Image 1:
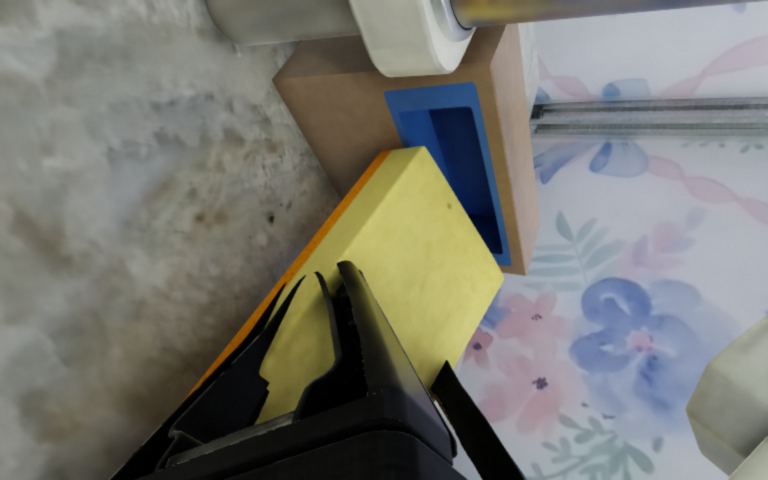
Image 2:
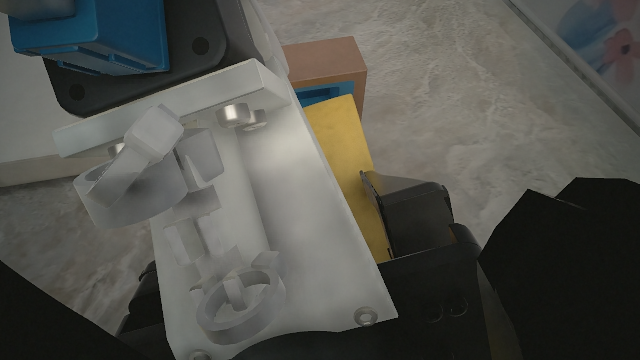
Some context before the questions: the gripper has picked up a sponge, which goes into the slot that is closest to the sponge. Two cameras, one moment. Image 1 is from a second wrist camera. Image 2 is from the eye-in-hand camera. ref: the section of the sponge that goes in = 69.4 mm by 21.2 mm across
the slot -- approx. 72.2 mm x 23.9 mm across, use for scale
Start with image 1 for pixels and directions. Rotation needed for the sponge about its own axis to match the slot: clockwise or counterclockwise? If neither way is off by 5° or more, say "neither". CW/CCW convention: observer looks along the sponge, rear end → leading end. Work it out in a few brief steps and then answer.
Across its leading end, its midline runs from (402, 145) to (485, 272)
Matched to the slot, that would run from (423, 147) to (467, 267)
So it's rolled about 14° counterclockwise
=> clockwise

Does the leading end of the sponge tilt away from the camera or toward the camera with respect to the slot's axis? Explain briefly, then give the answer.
If it were straight, the sponge would be seen about 54° from end-on
It's seen about 62° from end-on
Its rear end leans 62 - 54 = 8° away from the camera, so its leading end points toward the camera
=> toward

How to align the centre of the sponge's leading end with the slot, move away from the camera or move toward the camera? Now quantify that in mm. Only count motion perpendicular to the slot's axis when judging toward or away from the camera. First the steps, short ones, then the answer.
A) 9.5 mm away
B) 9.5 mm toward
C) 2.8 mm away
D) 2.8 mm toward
Image 1: leading end at (448, 216), slot at (457, 191)
Image 2: leading end at (291, 121), slot at (273, 113)
Let g be the gap along the axis, d the offset away from image 1's camera, and s the offset to the right in image 1
s ≈ 0.4 mm
In image 1 it looks 9.5 mm out along the axis: 0.78 g + 0.63 d = 9.5
In image 2 it looks 8.6 mm across the axis (right is positive): 0.89 d + 0.46 s = 8.6
Solving: g = 4.5 mm, d = 9.5 mm
=> B

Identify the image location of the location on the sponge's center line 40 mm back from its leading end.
(390, 305)

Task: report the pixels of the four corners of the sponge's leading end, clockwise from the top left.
(381, 146), (426, 144), (507, 277), (465, 268)

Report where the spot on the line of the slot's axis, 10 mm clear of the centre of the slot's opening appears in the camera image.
(448, 212)

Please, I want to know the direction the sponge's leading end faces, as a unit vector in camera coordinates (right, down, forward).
[0.54, -0.76, 0.36]

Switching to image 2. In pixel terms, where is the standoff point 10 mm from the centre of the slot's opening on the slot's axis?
(275, 126)

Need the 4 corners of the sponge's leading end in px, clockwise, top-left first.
(223, 132), (350, 90), (355, 110), (239, 147)

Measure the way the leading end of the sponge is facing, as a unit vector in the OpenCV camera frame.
[-0.24, -0.91, 0.34]

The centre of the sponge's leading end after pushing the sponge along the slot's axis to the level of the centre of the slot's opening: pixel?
(289, 115)

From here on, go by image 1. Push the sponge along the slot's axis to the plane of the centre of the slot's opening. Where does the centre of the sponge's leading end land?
(452, 206)
